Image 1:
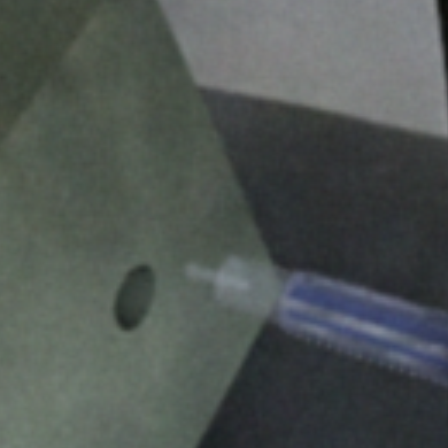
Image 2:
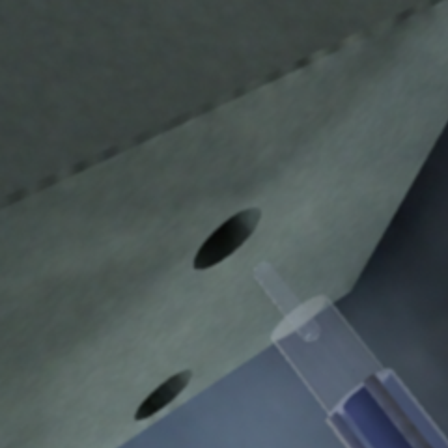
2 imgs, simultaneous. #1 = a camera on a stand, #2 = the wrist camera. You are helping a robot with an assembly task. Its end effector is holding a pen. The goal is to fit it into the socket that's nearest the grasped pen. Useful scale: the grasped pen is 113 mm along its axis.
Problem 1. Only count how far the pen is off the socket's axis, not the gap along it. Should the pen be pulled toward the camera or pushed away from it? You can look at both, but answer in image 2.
pushed

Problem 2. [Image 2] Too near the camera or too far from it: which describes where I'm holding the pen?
Too near the camera.

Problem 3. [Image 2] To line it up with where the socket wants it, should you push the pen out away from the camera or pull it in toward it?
Push out

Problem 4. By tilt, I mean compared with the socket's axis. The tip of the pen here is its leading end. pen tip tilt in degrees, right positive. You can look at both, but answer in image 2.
4
